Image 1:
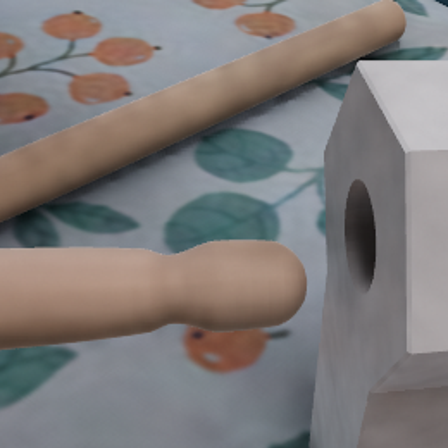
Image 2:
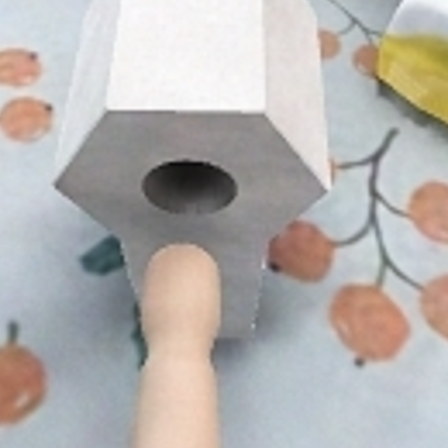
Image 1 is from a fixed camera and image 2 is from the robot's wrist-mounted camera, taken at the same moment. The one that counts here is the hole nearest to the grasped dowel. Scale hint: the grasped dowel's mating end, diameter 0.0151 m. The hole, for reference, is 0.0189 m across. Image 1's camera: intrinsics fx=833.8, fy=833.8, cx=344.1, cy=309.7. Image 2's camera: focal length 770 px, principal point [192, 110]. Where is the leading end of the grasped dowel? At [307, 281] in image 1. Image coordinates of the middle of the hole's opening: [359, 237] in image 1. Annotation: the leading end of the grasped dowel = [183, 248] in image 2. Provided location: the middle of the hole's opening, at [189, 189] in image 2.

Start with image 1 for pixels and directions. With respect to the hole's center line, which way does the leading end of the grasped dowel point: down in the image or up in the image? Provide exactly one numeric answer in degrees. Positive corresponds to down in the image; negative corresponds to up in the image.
0
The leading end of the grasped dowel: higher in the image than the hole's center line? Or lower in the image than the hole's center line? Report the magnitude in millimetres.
lower, 6.9 mm
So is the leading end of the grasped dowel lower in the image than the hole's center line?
yes
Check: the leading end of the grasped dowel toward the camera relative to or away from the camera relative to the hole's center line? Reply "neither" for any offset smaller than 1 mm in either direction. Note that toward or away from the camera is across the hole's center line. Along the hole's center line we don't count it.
away
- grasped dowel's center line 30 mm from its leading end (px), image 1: [125, 291]
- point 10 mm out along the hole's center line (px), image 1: [299, 240]
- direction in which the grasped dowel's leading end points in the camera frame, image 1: [0.96, -0.06, 0.27]
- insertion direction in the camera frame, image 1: [0.97, -0.07, 0.25]
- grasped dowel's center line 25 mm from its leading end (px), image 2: [178, 368]
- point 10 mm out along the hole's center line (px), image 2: [186, 232]
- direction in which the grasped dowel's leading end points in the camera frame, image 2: [0.03, -0.74, 0.67]
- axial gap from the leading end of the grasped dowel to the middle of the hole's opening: 7.7 mm
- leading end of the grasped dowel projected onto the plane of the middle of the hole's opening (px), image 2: [185, 215]
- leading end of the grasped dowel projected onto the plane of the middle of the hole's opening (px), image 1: [350, 278]
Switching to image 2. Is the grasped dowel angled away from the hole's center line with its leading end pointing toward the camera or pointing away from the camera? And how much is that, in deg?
away, 1 degree
